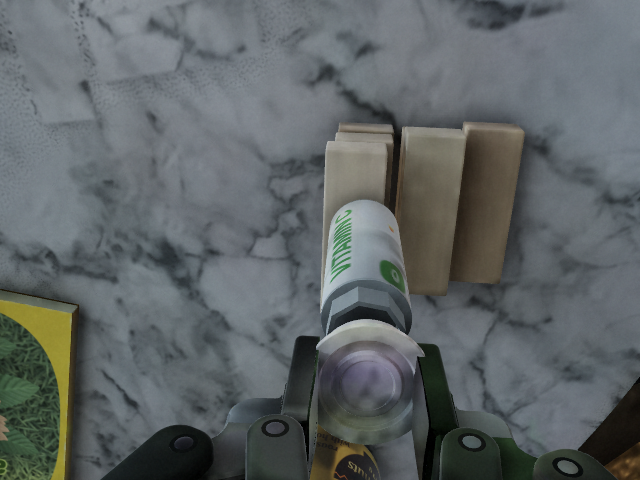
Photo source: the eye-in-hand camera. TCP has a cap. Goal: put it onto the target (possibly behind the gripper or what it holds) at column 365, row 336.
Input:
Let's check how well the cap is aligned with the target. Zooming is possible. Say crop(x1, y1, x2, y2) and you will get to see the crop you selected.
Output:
crop(270, 230, 470, 430)
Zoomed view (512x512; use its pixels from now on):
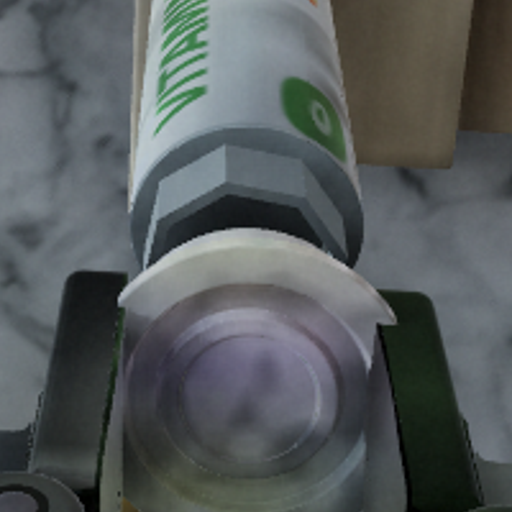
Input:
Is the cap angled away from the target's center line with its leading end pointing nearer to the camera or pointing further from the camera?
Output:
Further
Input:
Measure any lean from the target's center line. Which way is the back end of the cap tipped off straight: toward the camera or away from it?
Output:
The back end is tipped toward the camera.
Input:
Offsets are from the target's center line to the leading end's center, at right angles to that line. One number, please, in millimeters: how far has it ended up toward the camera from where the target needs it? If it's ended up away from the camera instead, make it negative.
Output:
-5 mm
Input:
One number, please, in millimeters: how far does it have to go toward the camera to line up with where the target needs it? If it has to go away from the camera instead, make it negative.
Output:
+5 mm
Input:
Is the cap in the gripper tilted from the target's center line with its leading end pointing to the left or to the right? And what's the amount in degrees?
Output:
Left, 1°
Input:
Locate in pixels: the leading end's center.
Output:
(246, 346)
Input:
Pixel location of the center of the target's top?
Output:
(243, 272)
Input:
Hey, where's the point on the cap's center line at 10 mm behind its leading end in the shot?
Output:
(248, 388)
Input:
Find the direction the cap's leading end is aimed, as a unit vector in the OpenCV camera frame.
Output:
[0.05, -0.25, 0.97]
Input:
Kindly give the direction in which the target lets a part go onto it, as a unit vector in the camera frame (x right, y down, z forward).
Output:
[0.05, -0.39, 0.92]
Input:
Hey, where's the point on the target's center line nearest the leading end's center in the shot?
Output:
(244, 307)
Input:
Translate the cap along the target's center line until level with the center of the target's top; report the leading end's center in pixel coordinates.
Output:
(245, 310)
